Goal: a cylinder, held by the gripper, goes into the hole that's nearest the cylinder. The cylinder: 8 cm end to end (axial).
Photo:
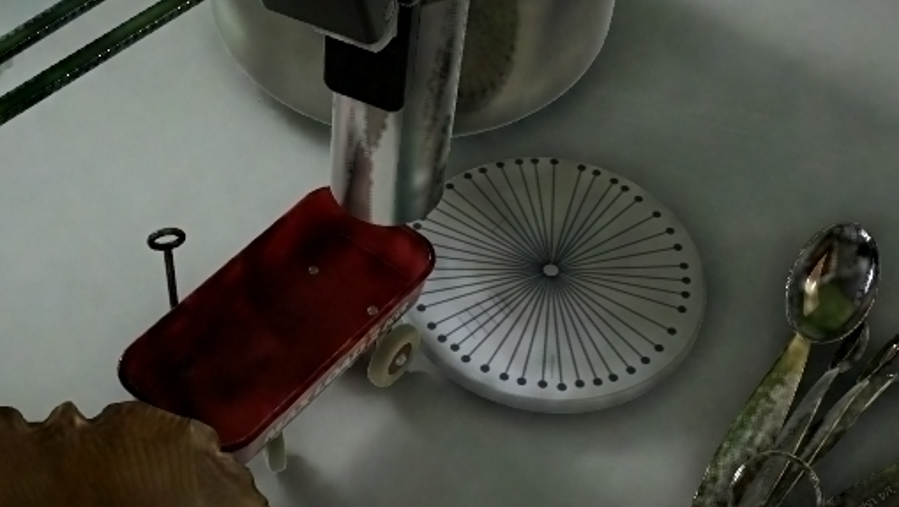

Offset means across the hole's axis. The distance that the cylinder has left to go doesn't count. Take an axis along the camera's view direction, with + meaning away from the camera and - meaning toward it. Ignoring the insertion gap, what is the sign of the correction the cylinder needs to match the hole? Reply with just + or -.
-

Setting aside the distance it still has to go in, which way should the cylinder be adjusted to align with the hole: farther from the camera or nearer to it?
Nearer

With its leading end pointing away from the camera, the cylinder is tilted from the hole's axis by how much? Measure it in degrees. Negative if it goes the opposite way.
0

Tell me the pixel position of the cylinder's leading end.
(387, 183)

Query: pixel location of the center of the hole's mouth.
(281, 307)

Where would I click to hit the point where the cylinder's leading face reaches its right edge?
(444, 184)

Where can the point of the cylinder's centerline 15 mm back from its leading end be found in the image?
(390, 146)

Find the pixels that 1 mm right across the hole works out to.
3.4

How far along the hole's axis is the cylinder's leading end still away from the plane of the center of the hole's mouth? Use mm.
38.1 mm

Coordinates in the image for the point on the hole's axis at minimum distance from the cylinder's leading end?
(278, 223)

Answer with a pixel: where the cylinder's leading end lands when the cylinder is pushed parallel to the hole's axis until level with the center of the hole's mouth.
(383, 267)
